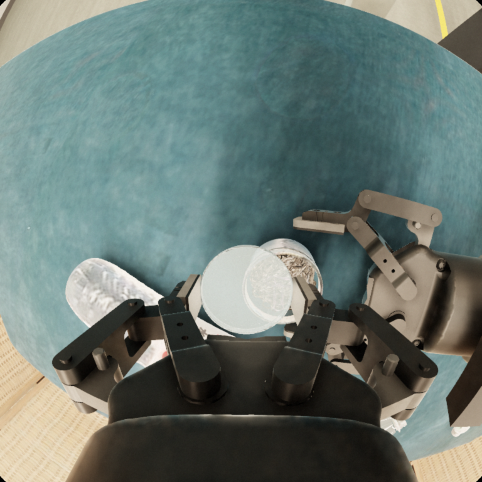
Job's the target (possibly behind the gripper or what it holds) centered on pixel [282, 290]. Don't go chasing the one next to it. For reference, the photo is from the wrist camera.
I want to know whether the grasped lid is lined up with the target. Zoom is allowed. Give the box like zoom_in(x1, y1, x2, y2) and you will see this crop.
zoom_in(110, 190, 360, 440)
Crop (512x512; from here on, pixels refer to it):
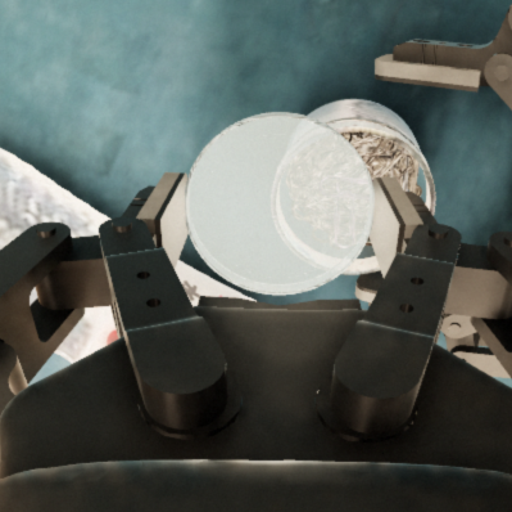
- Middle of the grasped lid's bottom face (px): (279, 203)
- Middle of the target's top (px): (353, 206)
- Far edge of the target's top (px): (341, 275)
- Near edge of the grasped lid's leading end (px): (287, 112)
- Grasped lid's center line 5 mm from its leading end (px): (279, 208)
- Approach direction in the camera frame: [0.15, -0.24, 0.96]
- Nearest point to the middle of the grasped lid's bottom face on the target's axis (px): (353, 215)
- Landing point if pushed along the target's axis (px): (281, 195)
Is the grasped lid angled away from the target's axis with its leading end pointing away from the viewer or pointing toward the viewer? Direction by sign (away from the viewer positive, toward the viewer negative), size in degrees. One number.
+8.3
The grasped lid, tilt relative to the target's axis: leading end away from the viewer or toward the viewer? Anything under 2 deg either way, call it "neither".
Away
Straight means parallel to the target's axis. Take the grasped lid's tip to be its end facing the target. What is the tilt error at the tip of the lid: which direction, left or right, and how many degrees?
Left, 6.7°
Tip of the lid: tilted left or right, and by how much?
Left by 6.7°
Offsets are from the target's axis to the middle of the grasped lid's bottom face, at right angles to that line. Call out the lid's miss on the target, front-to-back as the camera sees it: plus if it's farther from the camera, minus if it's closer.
-1 mm
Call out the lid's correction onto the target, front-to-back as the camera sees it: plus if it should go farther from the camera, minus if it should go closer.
+1 mm
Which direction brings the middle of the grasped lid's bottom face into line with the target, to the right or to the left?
Right
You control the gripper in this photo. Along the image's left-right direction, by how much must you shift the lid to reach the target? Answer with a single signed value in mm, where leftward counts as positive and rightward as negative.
-25 mm
